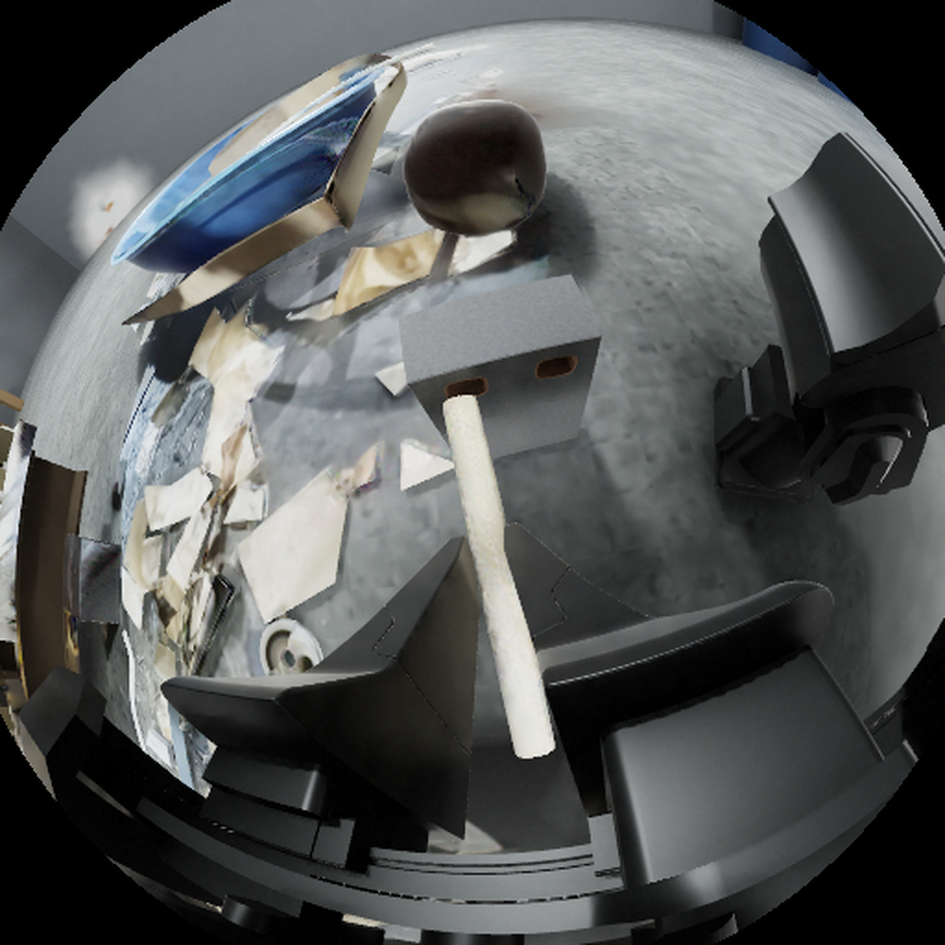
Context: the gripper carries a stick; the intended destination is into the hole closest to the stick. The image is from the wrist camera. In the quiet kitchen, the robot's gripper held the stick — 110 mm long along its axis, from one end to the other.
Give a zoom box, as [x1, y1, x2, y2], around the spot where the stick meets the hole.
[370, 340, 560, 530]
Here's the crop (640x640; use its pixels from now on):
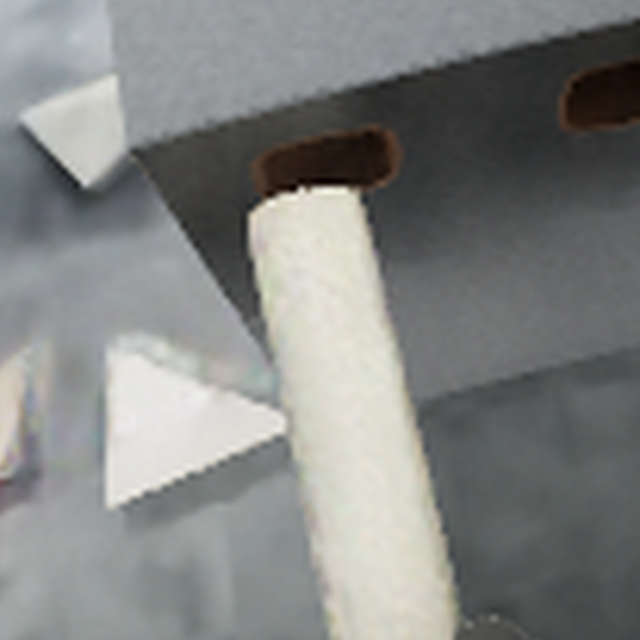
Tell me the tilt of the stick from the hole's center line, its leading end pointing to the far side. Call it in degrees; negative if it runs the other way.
1
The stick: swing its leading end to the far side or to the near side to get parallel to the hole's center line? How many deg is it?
near side, 1°
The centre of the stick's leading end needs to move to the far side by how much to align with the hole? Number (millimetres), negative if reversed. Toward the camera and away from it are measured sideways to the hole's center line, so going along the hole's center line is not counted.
4.1
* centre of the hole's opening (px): (327,168)
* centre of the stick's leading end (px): (303,207)
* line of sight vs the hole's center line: 59°
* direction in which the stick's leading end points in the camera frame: [-0.20, -0.92, 0.33]
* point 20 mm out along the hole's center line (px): (367,343)
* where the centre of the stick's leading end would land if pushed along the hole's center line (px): (291,154)
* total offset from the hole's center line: 5.2 mm
